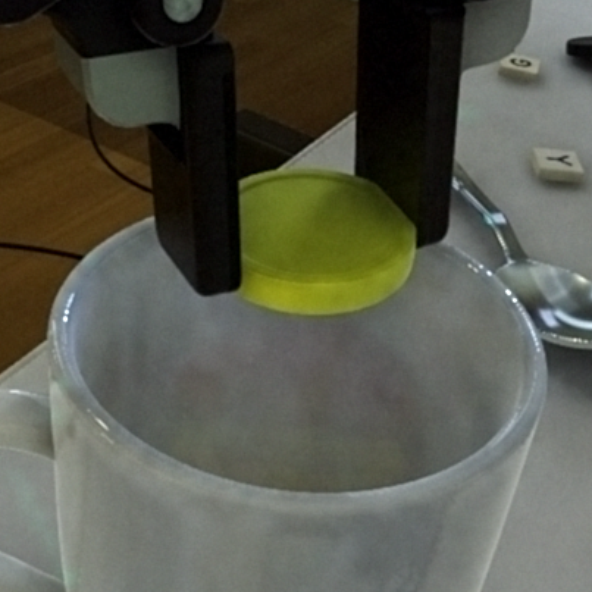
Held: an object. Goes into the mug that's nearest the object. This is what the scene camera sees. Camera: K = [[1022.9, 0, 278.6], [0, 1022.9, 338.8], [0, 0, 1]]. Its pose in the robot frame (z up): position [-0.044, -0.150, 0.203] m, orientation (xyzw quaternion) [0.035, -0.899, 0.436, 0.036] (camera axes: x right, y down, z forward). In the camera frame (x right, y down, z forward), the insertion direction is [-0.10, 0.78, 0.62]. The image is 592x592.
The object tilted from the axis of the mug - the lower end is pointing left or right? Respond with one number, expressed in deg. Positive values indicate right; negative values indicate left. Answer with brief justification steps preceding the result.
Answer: Lower end at (308, 251)
10 mm back along its center line: (312, 197)
If it were straight, that would be at (316, 196)
The difference has a component of 3.6 px left
At about 6.56 px/mm, that's 3.6 / 6.56 = 0.5 mm
Its top leans asin(0.5 / 10) = 3° that way, so its lower end points right
Final answer: 3
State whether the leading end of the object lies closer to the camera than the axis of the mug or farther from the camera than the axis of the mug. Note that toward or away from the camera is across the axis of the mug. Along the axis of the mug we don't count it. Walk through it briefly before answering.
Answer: Lower end at (308, 251), mug at (301, 322)
Gap along the axis ≈ 13.7 mm
Pushed straight in, it lands at (299, 320)
Its miss has a component of 2.3 px farther from the camera
Scale that way ≈ 3.61 px/mm
Offset = 2.3 / 3.61 = 0.6 mm
Final answer: Farther
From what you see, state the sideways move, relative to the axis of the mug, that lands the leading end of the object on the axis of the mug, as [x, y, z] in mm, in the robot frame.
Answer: [-0.3, 0.6, 0.0]
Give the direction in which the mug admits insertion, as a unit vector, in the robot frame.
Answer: [0.00, 0.00, -1.00]
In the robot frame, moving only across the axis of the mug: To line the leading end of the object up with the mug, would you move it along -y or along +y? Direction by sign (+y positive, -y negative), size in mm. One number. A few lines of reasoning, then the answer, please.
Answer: Move right ≈ 0.3 mm, along [-1.00, 0.07, 0.00]
Move farther from the camera ≈ -0.6 mm, along [-0.07, -1.00, 0.00]
y: 0.3 × 0.07 + -0.6 × -1.0 = 0.6 mm
Final answer: 0.6
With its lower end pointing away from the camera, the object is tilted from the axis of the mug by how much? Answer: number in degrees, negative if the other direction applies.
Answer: 2
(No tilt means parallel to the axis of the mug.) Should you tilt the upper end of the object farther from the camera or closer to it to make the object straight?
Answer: farther
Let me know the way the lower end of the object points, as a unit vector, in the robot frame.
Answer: [-0.06, -0.03, -1.00]
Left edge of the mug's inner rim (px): (75, 291)
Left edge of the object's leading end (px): (206, 242)
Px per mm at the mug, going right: 6.0
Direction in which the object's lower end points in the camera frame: [-0.04, 0.77, 0.64]
